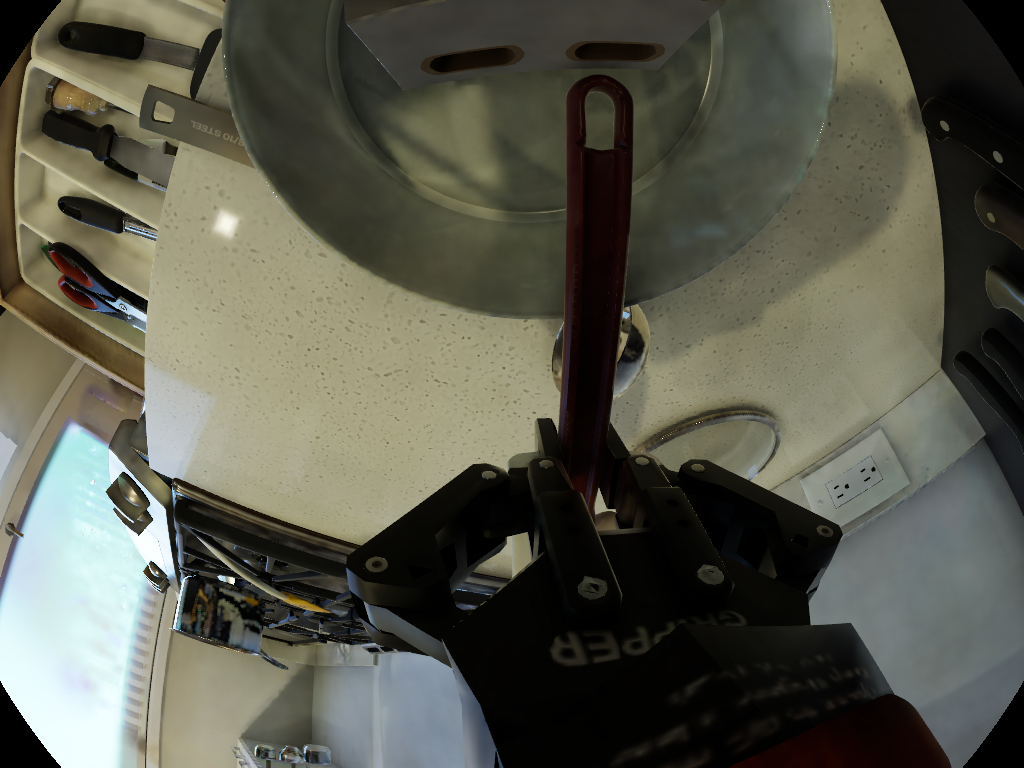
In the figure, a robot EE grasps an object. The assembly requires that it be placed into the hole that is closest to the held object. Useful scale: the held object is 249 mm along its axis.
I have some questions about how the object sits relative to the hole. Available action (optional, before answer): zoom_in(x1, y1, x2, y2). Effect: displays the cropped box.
zoom_in(470, 0, 750, 280)
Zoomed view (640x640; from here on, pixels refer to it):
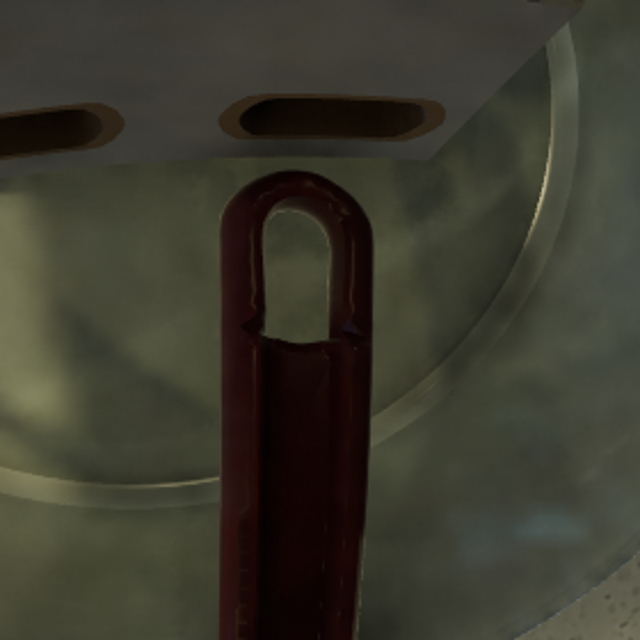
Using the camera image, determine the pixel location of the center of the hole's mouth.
(333, 118)
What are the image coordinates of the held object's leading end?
(296, 171)
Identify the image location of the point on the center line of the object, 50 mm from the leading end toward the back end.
(291, 533)
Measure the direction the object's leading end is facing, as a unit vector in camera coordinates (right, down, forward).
[0.00, -0.90, -0.43]
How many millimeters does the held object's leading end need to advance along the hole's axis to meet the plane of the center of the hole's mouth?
3.0 mm
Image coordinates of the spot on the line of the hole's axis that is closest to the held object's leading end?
(337, 139)
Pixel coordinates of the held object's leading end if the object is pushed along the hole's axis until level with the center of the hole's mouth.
(293, 152)
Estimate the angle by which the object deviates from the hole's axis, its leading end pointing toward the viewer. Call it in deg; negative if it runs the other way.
3
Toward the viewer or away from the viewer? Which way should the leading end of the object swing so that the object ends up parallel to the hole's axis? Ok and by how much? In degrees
away, 3°
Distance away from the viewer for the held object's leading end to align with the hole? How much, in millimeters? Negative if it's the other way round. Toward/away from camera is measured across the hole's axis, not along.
-10.5
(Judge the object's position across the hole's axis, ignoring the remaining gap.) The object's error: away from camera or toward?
Away from the camera.
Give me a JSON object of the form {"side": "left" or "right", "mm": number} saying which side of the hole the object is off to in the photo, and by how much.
{"side": "left", "mm": 5.7}
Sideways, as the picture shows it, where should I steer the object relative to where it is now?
Further right
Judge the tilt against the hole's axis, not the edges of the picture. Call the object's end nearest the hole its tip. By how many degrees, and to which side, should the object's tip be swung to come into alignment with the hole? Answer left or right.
8 degrees, left
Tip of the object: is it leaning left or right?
Right.
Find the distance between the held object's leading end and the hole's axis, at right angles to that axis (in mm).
11.9 mm
